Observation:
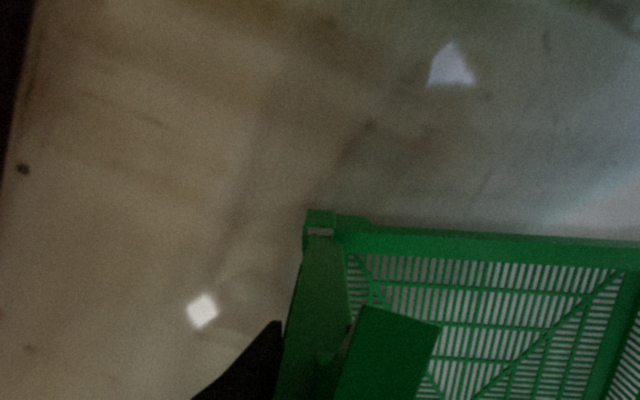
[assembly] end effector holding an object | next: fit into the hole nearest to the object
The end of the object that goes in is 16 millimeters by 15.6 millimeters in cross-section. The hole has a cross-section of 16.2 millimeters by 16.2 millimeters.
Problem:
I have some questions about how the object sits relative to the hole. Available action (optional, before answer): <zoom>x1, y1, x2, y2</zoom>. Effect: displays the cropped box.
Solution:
<zoom>270, 200, 380, 310</zoom>
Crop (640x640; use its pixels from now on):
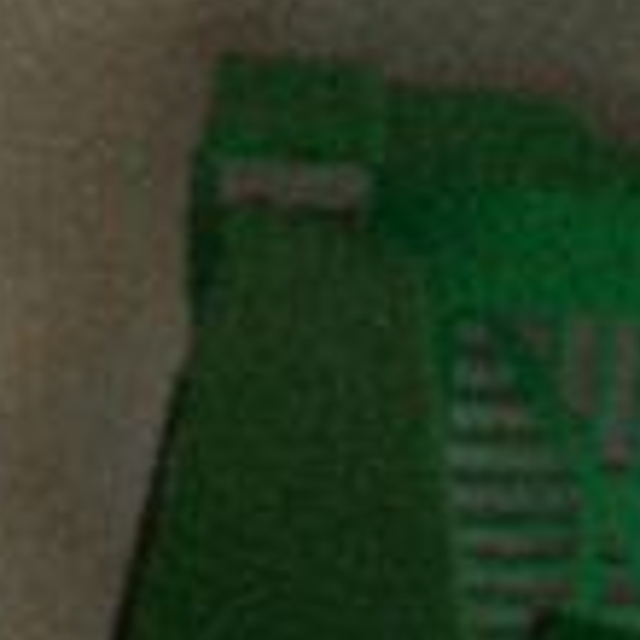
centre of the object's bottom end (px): (302, 288)
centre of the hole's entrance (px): (284, 237)
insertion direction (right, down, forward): [0.03, -0.32, 0.95]
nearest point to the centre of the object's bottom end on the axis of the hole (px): (283, 245)
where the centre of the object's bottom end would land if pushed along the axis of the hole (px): (302, 279)

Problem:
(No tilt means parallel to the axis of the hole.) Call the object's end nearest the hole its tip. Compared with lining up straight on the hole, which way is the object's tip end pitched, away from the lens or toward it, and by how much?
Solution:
Away from the lens, 11°

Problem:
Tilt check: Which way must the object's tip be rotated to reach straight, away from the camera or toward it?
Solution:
The tip must be rotated 11° toward the camera.

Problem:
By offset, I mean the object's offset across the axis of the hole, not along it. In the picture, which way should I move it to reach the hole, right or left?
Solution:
left

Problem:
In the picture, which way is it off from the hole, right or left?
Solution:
right

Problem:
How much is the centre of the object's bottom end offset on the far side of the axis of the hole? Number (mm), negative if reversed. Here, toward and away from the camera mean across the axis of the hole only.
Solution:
4

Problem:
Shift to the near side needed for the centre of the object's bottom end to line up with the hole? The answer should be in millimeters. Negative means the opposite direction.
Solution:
4

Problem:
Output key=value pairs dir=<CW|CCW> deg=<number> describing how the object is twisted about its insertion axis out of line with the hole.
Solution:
dir=CW deg=14

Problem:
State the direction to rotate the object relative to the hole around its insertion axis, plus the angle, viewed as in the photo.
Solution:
counterclockwise, 14°
